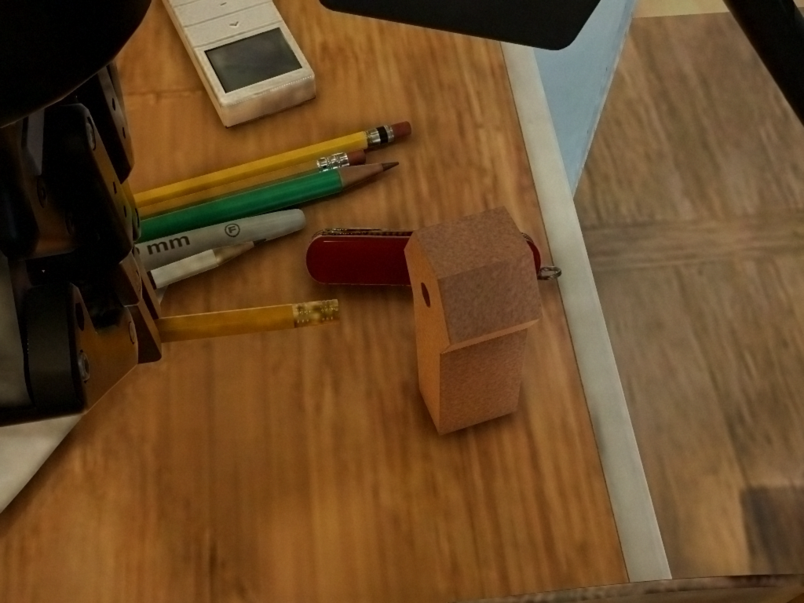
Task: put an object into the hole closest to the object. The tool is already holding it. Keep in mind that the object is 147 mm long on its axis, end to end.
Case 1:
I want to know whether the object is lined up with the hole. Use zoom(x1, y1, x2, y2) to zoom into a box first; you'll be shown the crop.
zoom(160, 190, 470, 500)
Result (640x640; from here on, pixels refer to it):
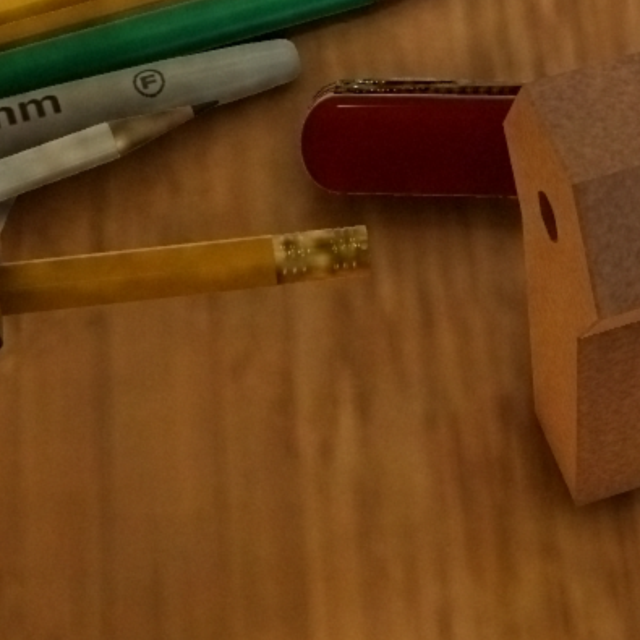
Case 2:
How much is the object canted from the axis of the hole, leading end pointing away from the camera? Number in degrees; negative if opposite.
-3.0
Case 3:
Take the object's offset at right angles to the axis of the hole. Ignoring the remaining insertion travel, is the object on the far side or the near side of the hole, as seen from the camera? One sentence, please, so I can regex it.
It is on the near side.
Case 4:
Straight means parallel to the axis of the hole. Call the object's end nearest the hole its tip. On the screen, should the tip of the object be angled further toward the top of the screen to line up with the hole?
Yes
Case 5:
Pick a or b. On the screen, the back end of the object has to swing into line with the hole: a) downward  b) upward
a
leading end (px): (367, 250)
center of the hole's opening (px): (548, 216)
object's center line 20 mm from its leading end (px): (228, 265)
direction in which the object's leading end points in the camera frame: [0.99, -0.11, 0.13]
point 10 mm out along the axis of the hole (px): (484, 235)
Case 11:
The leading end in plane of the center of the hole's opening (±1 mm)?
no
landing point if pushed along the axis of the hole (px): (548, 198)
